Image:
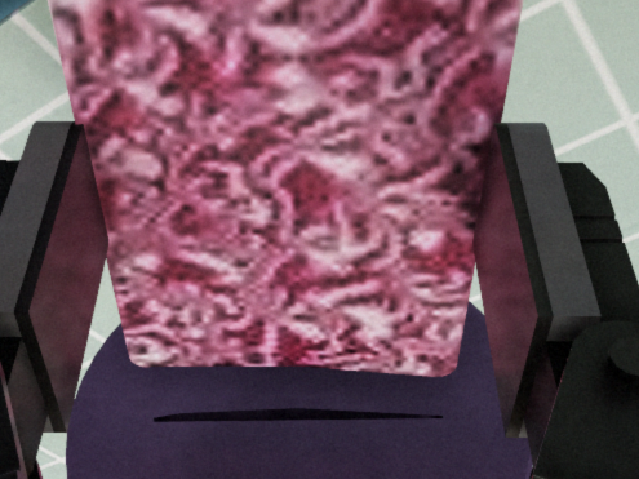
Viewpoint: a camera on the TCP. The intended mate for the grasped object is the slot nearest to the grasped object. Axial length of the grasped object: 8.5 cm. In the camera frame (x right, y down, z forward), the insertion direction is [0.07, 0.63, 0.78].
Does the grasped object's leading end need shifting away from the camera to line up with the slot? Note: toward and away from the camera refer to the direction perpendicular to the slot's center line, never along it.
Yes

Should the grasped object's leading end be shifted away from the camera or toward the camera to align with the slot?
Away

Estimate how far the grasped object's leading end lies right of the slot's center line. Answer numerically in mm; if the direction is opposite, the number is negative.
0

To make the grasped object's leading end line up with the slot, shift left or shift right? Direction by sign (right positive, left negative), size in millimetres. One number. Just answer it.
0

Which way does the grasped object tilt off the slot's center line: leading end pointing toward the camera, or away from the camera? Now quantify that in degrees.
Toward, 4°

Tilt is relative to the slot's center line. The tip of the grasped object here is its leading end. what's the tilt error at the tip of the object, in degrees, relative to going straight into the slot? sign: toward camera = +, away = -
+4°

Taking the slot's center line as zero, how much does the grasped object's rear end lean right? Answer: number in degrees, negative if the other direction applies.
+4

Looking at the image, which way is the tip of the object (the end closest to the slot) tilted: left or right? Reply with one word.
left

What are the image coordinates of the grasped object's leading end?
[292, 369]

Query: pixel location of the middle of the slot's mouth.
[296, 414]

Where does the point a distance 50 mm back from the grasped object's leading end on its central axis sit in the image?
[288, 135]

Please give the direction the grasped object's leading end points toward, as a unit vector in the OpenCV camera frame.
[0.01, 0.68, 0.73]

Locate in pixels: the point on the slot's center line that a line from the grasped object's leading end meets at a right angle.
[288, 348]

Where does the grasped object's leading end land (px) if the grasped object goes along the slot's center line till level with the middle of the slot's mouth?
[300, 434]
